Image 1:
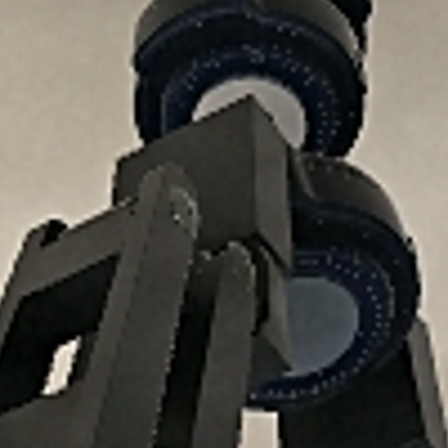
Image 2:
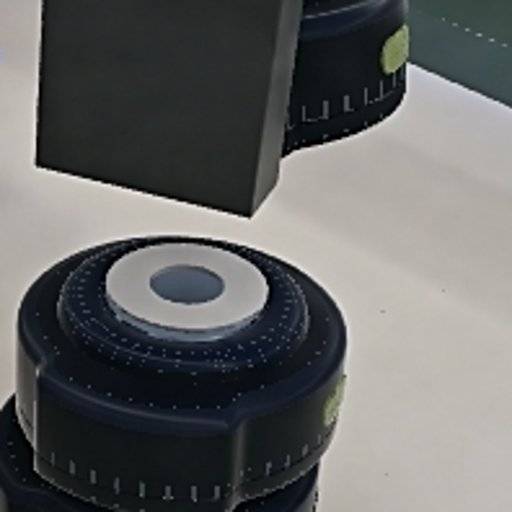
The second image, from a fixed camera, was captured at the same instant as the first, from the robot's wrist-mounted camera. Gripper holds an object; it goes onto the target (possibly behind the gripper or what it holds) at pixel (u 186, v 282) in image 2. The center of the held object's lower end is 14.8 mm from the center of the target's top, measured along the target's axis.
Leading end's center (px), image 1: [274, 249]
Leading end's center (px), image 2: [231, 99]
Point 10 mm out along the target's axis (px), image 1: [249, 179]
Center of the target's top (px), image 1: [248, 128]
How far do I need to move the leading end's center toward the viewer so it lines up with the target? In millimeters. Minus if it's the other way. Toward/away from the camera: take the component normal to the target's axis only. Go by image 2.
6.3
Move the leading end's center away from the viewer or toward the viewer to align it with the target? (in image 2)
Toward
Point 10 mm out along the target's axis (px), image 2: [193, 180]
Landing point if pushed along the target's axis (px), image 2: [219, 248]
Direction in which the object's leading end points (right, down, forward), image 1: [-0.17, -0.41, 0.90]
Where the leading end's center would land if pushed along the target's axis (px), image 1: [271, 168]
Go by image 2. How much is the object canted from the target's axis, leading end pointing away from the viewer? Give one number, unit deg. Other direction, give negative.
-5.3
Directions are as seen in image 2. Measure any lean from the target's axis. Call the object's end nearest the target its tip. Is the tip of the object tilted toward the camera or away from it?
toward
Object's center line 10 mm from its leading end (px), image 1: [289, 308]
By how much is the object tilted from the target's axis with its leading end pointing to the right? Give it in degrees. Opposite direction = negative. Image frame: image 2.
6.2
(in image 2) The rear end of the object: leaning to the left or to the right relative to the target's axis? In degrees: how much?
Left, 6.2 degrees
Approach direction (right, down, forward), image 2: [-0.06, 0.85, 0.52]
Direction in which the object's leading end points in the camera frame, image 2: [0.05, 0.90, 0.44]
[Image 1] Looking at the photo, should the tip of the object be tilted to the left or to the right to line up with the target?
To the right.
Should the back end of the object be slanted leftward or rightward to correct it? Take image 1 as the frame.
It should be slanted leftward.
